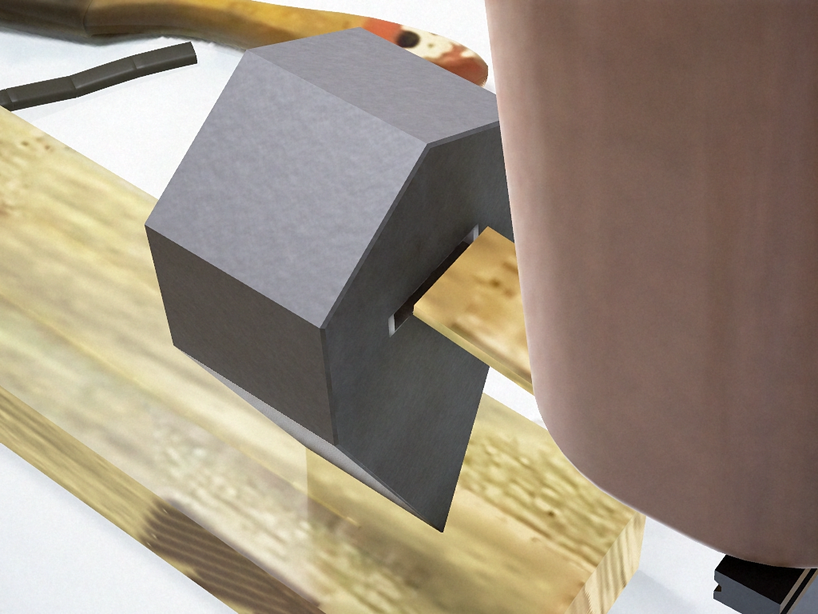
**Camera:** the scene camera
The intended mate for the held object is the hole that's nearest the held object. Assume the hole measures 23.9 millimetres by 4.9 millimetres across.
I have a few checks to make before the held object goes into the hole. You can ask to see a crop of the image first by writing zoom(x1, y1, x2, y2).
zoom(340, 180, 560, 400)
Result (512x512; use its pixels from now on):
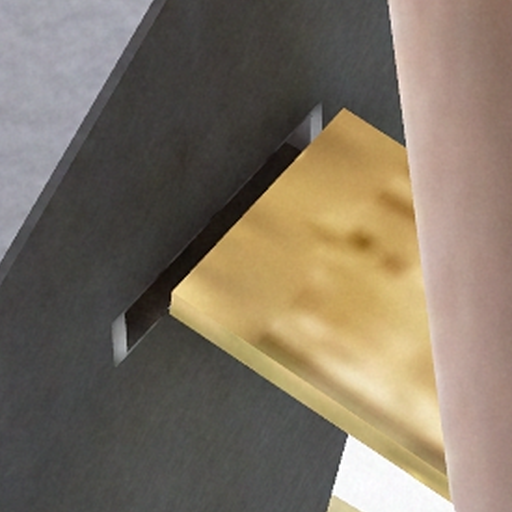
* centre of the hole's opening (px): (219,232)
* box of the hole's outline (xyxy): [124, 114, 310, 352]
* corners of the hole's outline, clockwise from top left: (310,114), (310,155), (127,352), (124,312)
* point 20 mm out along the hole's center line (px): (435,352)
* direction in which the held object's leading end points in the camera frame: [-0.79, -0.53, 0.29]
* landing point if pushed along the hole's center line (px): (234,196)
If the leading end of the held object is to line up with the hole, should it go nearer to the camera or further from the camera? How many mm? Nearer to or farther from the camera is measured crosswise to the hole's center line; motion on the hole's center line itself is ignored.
further, 1.0 mm
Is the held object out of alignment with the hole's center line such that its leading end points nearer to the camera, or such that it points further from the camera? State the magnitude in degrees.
nearer, 6°
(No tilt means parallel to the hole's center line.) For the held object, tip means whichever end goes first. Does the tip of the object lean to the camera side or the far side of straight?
It leans to the camera side, by 6°.
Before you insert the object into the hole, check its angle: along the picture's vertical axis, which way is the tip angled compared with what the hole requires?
Up
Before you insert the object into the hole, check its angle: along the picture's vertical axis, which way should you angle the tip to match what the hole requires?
Down
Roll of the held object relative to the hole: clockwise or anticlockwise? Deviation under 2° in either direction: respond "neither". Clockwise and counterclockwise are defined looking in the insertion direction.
neither
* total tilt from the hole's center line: 7°
